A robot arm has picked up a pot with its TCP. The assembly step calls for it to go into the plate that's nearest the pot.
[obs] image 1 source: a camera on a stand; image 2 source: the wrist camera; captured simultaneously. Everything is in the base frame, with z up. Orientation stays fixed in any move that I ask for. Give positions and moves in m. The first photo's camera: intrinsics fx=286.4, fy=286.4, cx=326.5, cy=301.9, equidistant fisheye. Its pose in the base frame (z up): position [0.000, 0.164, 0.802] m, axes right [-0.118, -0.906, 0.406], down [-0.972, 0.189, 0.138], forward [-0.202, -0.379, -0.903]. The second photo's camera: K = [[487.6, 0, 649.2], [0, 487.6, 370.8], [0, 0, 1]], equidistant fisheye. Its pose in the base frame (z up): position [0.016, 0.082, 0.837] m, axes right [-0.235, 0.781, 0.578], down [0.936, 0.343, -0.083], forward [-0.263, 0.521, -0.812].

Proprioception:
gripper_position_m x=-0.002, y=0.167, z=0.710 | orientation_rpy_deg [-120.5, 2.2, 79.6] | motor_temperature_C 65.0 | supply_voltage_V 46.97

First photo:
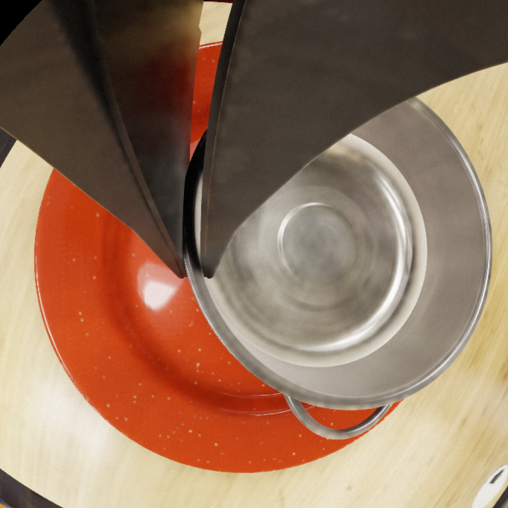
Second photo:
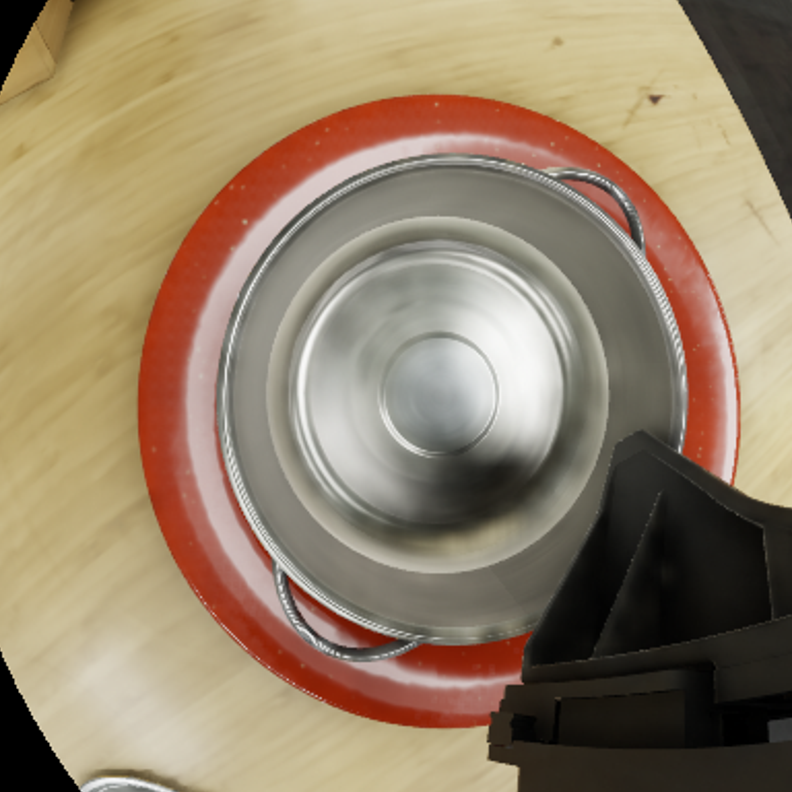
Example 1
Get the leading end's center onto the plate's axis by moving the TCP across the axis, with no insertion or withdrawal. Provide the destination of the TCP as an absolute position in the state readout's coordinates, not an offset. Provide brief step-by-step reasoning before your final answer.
Now at x=-0.002, y=0.167, z=0.710
Move by x=0.000, y=0.020, z=0.000
x: -0.002 + 0.000 = -0.002
y: 0.167 + 0.020 = 0.187
z: 0.710 + 0.000 = 0.710
So: x=-0.002, y=0.187, z=0.710
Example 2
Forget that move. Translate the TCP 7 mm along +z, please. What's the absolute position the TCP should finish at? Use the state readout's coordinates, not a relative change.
x=-0.002, y=0.167, z=0.717
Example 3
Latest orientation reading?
[-120.5, 2.2, 79.6]
